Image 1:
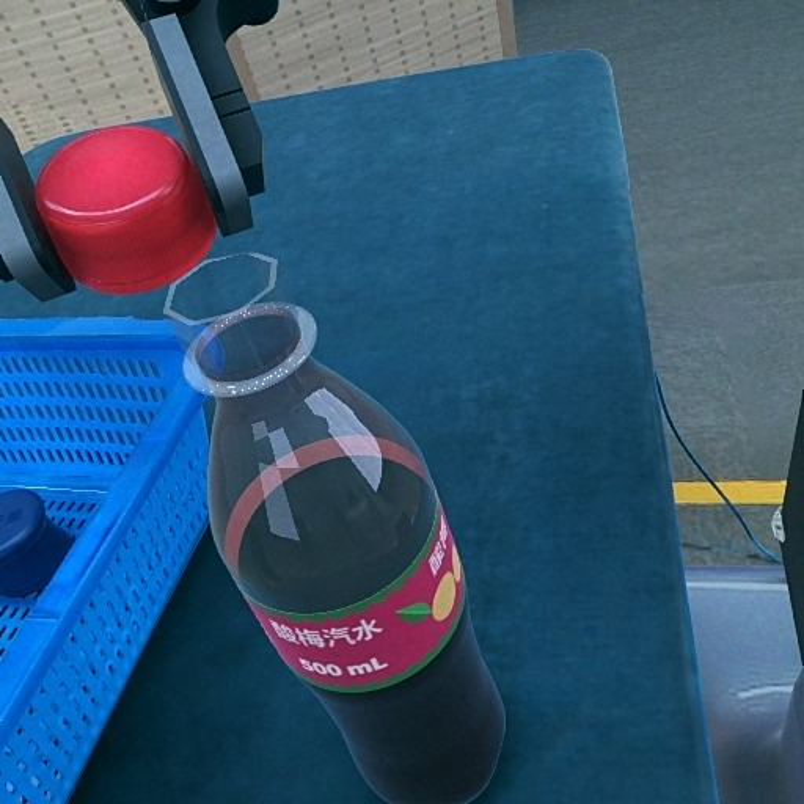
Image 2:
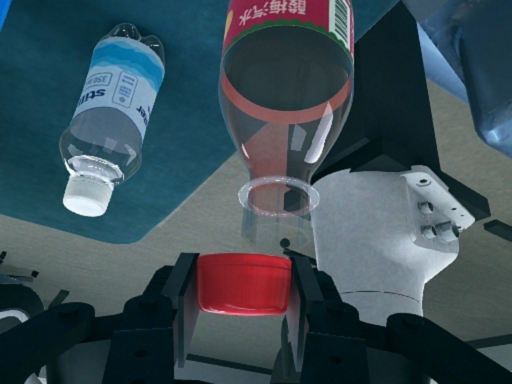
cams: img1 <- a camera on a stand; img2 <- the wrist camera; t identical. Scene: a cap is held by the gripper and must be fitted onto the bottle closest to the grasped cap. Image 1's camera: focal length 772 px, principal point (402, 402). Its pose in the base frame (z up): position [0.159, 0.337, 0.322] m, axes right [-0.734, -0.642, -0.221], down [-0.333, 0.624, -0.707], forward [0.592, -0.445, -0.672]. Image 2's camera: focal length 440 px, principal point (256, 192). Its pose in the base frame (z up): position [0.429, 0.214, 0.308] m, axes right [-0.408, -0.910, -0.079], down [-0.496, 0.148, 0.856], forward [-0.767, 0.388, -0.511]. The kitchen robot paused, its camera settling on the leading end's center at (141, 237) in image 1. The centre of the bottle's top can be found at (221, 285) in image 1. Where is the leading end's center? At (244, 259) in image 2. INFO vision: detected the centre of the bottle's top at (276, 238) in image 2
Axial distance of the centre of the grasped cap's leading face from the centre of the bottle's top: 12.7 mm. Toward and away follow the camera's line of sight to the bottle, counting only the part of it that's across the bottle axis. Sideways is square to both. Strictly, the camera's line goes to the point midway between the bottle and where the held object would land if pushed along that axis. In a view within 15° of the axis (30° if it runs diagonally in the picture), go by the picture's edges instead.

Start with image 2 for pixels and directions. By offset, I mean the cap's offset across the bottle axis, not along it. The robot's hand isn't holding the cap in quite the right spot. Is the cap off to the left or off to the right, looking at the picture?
It's off to the left.

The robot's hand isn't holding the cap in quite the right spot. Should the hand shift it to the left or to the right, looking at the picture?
It should shift it to the right.

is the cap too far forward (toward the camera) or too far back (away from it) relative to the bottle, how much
too far forward, 8.7 mm

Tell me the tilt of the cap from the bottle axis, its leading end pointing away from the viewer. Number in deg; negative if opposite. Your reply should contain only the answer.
-15
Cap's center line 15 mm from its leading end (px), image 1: (114, 180)
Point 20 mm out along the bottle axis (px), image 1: (182, 202)
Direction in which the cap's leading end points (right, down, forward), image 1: [0.07, 0.55, 0.83]
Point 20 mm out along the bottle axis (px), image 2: (273, 290)
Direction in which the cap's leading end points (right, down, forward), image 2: [0.03, -0.96, 0.27]
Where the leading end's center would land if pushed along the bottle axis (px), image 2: (247, 225)
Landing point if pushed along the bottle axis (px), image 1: (167, 287)
